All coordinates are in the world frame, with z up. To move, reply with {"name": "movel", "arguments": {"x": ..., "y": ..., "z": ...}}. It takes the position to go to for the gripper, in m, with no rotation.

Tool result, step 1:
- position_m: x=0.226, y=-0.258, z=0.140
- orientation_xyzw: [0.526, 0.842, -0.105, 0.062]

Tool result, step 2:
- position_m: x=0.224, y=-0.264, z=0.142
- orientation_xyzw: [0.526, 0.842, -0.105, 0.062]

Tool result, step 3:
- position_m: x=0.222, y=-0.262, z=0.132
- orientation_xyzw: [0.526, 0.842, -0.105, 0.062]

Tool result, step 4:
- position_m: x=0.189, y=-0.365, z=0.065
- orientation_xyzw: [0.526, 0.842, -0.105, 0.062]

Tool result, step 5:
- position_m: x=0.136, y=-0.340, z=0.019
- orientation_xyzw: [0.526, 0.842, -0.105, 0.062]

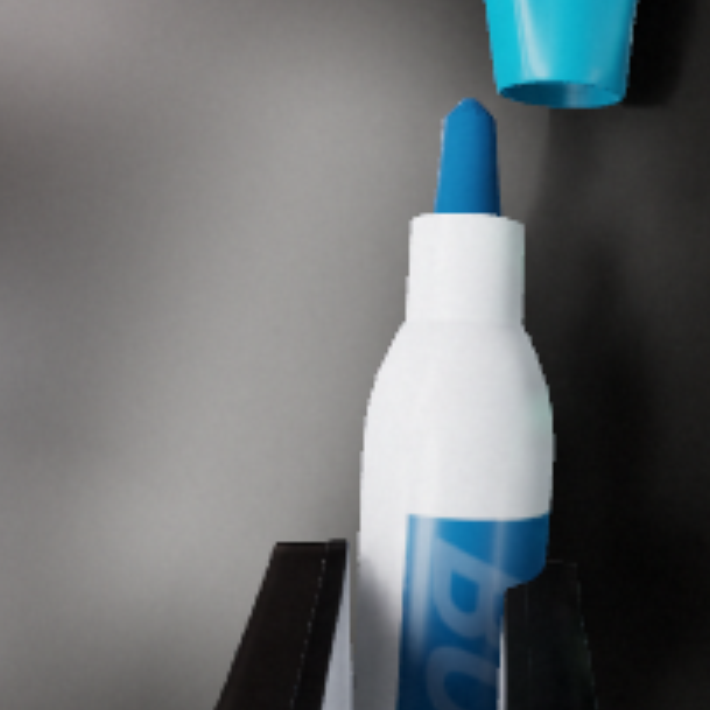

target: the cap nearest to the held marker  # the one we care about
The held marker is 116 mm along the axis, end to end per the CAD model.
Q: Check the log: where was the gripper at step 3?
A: x=0.222, y=-0.262, z=0.132
